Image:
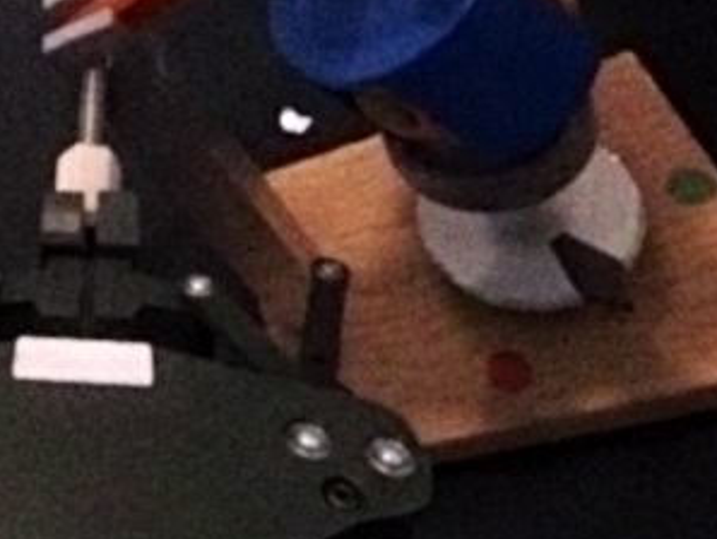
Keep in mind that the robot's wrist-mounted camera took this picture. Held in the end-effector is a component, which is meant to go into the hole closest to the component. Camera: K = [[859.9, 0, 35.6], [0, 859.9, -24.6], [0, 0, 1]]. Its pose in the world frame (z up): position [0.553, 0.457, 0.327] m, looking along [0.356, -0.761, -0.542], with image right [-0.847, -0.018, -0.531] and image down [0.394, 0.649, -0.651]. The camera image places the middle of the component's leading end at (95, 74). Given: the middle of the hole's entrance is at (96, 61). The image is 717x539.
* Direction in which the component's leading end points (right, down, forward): [0.10, -0.62, 0.78]
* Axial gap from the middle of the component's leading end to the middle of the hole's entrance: 1 mm
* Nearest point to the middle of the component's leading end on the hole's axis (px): (96, 64)
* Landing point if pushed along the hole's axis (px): (94, 71)
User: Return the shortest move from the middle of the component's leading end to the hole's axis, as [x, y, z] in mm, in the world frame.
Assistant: [-2.3, 0.0, 3.0]
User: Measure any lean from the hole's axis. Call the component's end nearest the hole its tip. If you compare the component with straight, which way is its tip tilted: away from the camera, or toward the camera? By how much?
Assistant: Away from the camera, 2 degrees
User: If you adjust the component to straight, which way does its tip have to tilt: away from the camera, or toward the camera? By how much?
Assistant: Toward the camera, 2 degrees
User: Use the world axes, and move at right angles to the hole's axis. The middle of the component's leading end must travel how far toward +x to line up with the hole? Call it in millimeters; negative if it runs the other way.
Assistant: -2
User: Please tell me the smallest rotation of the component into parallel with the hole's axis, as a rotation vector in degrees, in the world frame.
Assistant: [-4, 0, 3]
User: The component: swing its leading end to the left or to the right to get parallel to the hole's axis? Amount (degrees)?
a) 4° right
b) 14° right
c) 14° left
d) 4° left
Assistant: d
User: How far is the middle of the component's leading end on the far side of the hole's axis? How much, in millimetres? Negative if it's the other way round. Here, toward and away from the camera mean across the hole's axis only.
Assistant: 4
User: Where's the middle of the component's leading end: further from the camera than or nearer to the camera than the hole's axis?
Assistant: Further
